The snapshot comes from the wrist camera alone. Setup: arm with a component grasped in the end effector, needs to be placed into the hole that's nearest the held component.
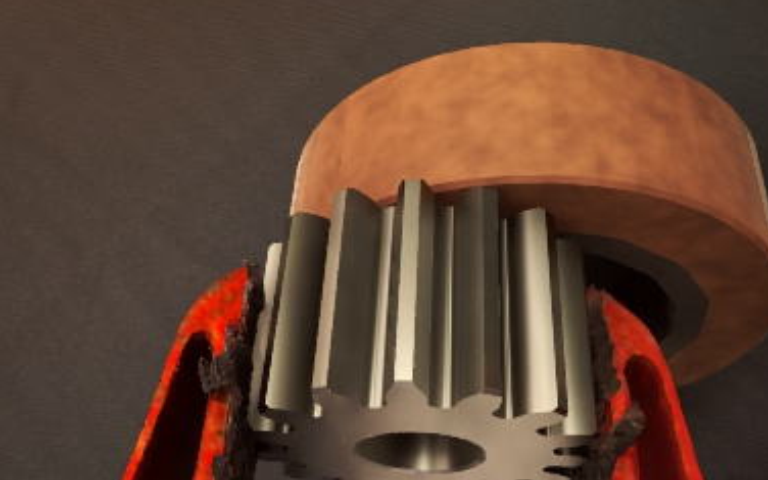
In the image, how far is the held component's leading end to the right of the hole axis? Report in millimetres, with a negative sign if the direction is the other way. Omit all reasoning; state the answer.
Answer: -13.9

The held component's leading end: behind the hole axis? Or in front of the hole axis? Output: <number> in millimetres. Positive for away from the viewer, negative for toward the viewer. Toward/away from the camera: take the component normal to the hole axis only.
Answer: -17.0

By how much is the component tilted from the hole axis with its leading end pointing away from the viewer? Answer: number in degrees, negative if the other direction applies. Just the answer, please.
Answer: 0

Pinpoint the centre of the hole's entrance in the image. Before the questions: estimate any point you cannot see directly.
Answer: [521, 325]

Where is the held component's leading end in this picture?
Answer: [425, 271]

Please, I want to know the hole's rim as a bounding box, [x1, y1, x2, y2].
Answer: [377, 248, 674, 381]

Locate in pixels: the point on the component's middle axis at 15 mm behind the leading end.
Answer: [422, 374]

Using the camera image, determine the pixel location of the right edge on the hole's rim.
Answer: [672, 327]

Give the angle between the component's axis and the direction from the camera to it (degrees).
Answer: 60

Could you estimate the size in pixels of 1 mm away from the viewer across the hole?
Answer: 2.9

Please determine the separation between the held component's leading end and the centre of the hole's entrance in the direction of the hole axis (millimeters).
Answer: 0.5

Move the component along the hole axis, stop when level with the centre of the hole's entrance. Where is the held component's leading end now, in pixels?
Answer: [425, 267]
